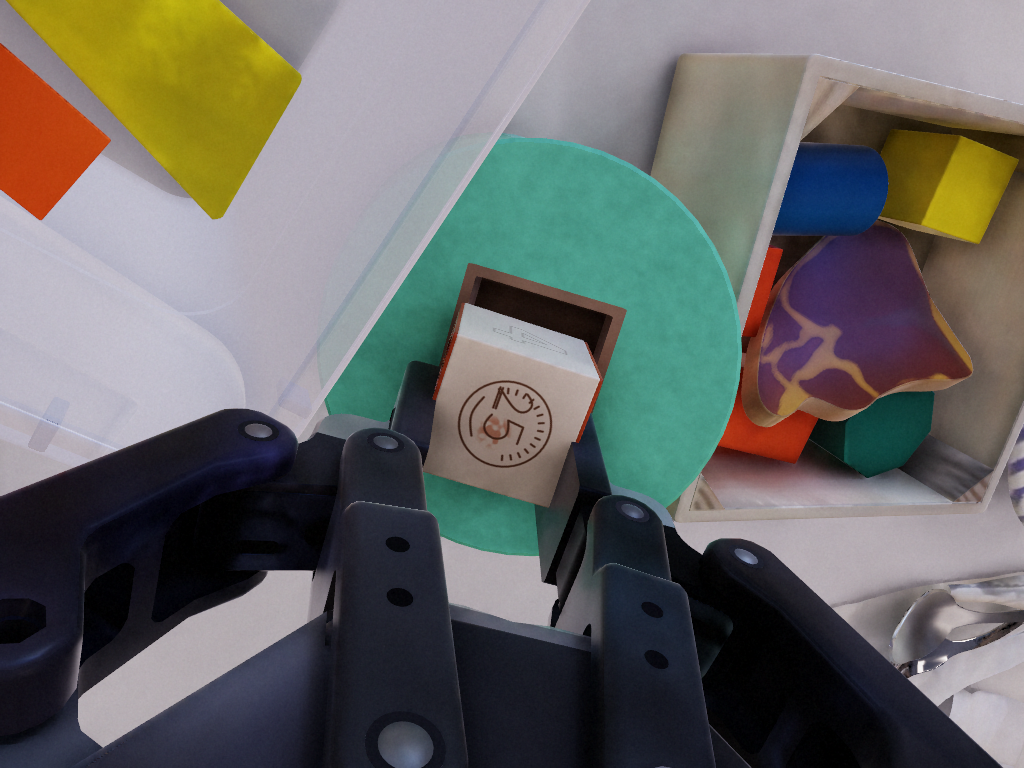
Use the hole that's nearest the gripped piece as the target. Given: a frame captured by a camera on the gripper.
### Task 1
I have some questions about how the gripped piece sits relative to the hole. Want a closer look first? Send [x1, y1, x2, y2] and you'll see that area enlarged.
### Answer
[310, 80, 720, 490]
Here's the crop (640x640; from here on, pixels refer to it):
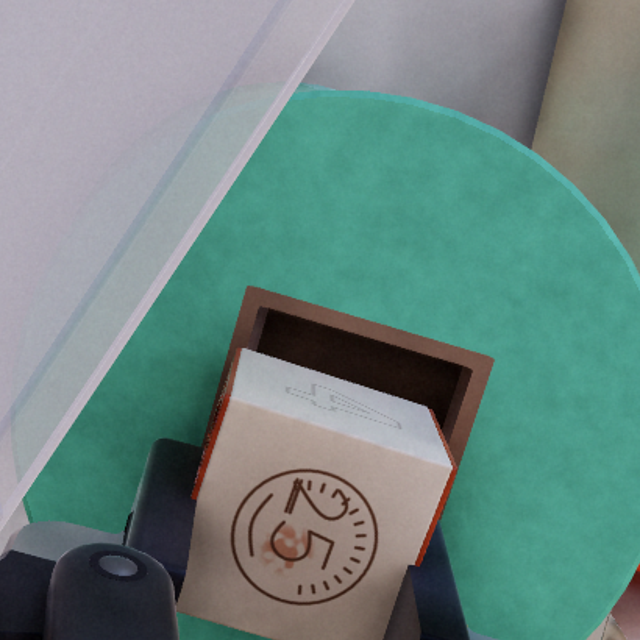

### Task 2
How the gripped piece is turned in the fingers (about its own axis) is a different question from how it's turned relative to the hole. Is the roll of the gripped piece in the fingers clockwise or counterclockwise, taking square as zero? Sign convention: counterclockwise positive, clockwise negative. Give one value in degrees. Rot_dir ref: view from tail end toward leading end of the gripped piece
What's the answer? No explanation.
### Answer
-1.2

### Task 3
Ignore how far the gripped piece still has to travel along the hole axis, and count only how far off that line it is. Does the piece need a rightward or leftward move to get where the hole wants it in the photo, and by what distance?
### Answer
Rightward, 4.4 mm

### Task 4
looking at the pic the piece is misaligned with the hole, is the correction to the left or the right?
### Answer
to the right

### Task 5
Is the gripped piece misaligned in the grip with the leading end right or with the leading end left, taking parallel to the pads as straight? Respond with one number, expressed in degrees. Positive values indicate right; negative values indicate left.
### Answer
1.5

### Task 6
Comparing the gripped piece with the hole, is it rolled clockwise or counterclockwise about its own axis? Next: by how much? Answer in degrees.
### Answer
Clockwise, 2.6 deg

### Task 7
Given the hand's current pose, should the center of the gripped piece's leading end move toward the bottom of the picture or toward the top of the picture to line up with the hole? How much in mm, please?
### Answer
Up, 4.0 mm

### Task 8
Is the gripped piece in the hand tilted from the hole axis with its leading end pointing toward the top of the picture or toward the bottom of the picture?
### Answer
Up

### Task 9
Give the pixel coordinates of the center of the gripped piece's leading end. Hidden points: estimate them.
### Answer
x=303, y=467

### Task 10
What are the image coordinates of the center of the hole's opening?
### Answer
x=335, y=437

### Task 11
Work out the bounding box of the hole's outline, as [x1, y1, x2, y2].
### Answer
[202, 304, 473, 566]

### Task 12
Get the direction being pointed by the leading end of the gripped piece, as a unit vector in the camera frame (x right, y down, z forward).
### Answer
[-0.03, -0.30, 0.95]

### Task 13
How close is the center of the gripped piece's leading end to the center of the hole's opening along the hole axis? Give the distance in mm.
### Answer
Unclear from nearly end-on: probably 0 to 16 mm. A side view would settle it.

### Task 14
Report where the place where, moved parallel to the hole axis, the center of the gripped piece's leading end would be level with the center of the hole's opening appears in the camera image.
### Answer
x=305, y=463

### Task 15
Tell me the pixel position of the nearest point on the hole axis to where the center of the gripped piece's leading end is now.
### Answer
x=334, y=441
